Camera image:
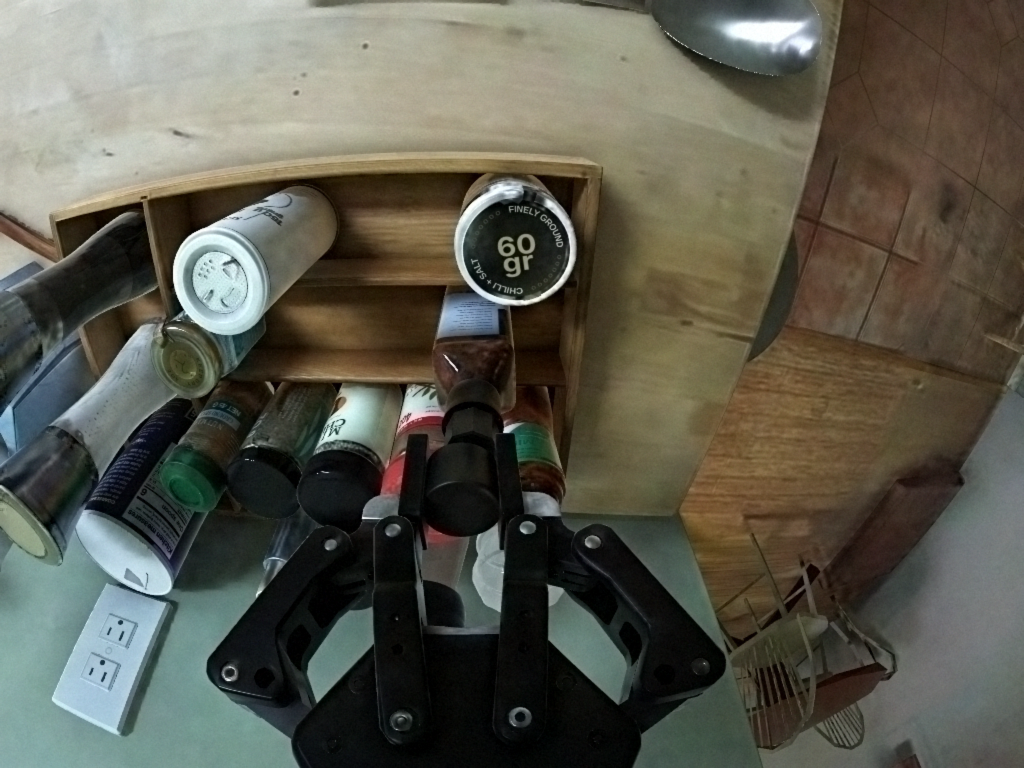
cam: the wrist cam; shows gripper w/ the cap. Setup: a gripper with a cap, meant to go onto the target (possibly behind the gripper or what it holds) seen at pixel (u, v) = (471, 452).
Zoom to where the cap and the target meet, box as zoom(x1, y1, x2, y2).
zoom(410, 400, 560, 550)
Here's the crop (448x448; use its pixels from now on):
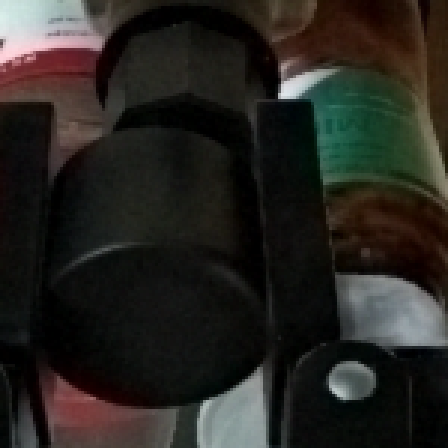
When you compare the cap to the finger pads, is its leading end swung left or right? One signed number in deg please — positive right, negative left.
0
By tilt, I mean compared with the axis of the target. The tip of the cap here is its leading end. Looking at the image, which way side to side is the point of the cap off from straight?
Left
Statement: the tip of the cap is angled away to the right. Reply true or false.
false
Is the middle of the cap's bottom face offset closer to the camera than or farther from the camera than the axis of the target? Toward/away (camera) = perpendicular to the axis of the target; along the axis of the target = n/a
closer
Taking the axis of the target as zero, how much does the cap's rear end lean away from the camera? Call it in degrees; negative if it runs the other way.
-1
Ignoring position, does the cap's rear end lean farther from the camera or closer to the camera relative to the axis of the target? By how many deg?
closer, 1°
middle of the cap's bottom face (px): (154,212)
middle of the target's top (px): (182,158)
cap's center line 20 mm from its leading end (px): (155,331)
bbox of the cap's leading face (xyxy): [46, 126, 262, 289]
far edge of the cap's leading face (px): (152,290)
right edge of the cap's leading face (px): (263,214)
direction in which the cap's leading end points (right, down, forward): [-0.08, -0.51, 0.86]
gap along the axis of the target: 15.0 mm
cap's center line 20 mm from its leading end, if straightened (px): (148,333)
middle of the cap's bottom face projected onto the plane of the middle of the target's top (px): (159,133)
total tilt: 2°
